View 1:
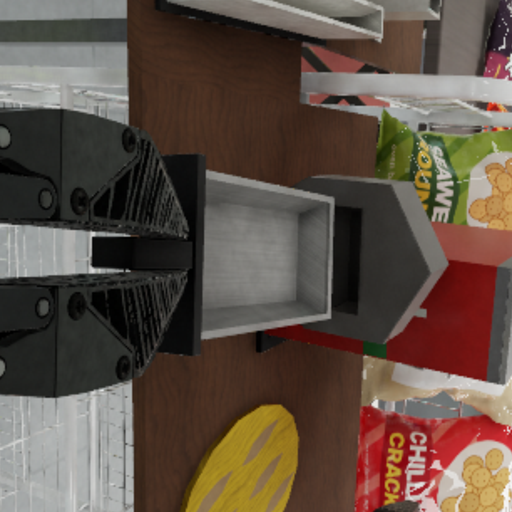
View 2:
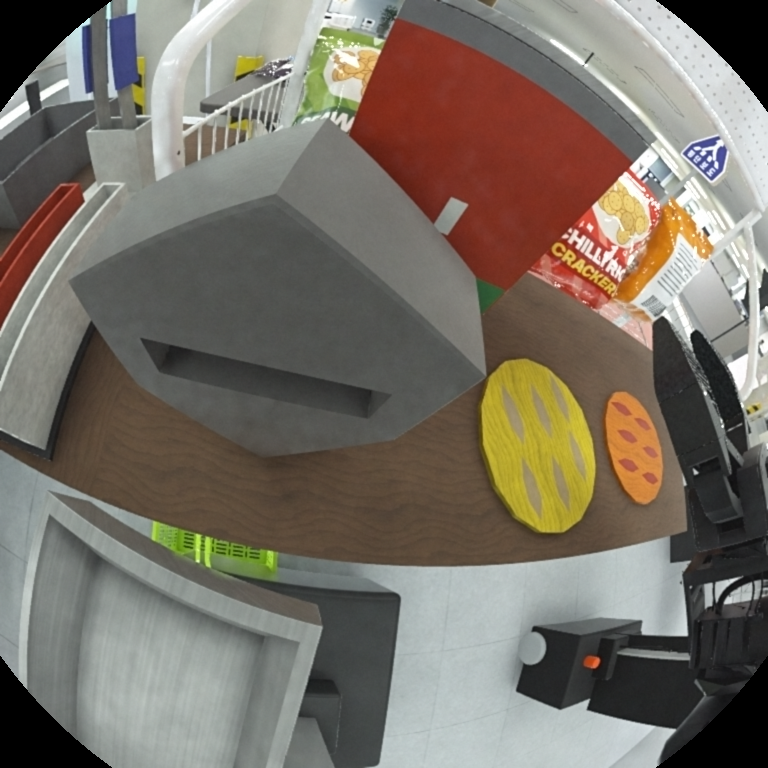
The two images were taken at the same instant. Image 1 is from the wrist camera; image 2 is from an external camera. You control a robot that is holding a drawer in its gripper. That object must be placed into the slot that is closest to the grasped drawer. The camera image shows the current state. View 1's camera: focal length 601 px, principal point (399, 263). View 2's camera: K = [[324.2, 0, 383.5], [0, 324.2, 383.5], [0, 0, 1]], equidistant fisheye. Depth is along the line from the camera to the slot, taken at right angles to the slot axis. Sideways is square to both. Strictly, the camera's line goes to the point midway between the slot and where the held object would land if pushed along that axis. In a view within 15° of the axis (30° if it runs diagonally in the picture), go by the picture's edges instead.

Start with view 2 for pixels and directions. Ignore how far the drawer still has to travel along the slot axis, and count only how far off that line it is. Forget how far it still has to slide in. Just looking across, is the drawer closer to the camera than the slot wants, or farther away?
closer
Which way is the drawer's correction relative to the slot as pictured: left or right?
Right
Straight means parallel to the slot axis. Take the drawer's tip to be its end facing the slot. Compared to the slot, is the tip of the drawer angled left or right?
Right.
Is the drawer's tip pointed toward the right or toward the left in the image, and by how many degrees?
Toward the right, 10°
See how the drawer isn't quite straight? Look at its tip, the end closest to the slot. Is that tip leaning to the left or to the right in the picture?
Right
